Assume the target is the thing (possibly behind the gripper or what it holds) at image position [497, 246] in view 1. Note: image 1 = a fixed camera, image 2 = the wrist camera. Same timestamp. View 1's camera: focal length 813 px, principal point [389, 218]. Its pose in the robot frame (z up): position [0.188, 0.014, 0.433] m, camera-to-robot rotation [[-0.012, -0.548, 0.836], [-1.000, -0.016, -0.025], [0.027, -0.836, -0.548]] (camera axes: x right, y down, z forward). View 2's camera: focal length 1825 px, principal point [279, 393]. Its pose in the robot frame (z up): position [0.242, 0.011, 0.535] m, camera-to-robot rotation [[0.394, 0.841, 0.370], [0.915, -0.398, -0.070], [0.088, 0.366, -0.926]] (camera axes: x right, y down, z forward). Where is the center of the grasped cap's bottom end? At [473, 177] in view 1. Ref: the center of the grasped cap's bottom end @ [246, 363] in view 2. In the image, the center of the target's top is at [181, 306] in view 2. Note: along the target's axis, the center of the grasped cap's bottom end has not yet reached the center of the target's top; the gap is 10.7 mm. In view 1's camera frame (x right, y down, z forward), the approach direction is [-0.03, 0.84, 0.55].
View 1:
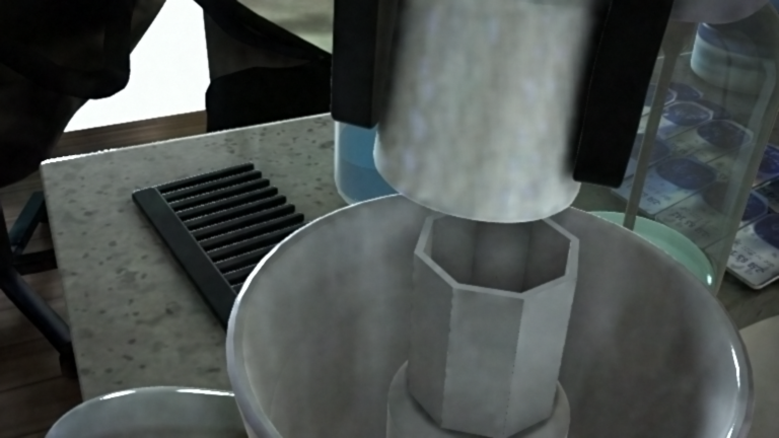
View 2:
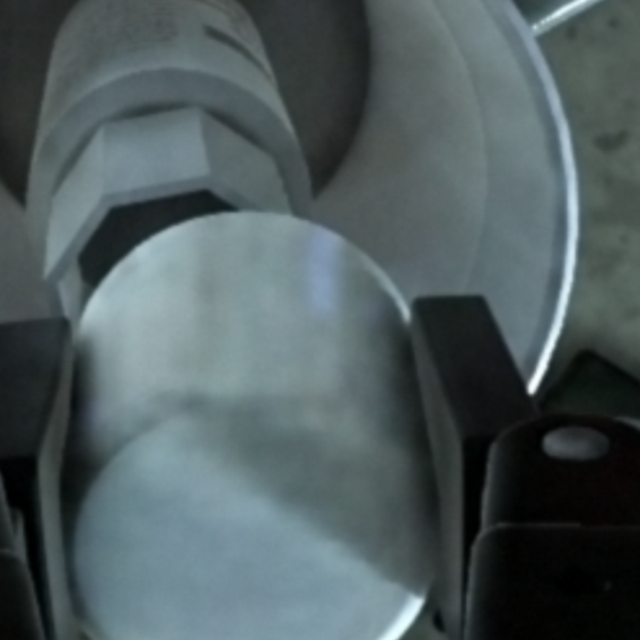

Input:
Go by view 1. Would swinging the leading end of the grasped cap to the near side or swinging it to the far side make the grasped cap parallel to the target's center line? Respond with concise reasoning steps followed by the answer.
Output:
If it were straight, the grasped cap would be seen about 60° from end-on
It's seen about 66° from end-on
Its rear end leans 66 - 60 = 6° to the far side, so its leading end points to the near side
Final answer: Far side
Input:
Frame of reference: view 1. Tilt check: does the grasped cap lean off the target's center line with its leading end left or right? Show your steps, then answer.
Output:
Leading end at [473, 177]
20 mm back along its center line: [496, 62]
If it were straight, that would be at [484, 65]
The difference has a component of 11.4 px right
At about 6.49 px/mm, that's 11.4 / 6.49 = 1.8 mm
Its rear end leans asin(1.8 / 20) = 5° that way, so its leading end points left
Final answer: Left
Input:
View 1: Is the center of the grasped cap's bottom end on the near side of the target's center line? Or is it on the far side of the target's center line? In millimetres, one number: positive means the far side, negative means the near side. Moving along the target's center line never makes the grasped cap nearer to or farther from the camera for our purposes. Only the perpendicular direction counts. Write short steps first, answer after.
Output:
View 1: leading end at [473, 177], target at [497, 246]
View 2: leading end at [246, 363], target at [181, 306]
Let g be the gap along the axis, d the offset away from view 1's camera, and s the offset to the right in view 1
s ≈ -5.3 mm
In view 1 it looks 10.9 mm out along the axis: 0.82 g + 0.57 d + 0.01 s = 10.9
In view 2 it looks 6.4 mm out along the axis: 0.32 g + 0.94 d + 0.14 s = 6.4
Solving: g = 10.6 mm, d = 4.0 mm
Final answer: 4.0
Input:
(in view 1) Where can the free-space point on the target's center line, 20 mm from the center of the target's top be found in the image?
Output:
[510, 141]
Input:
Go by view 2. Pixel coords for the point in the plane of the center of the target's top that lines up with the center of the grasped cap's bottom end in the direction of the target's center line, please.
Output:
[238, 327]
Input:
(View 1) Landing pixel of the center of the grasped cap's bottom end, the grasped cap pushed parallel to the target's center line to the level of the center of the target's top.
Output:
[468, 230]
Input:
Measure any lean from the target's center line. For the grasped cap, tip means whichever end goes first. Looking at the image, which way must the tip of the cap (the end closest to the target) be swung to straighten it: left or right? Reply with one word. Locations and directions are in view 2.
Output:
left
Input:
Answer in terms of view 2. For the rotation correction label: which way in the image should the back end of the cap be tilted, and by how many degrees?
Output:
Right, 4°
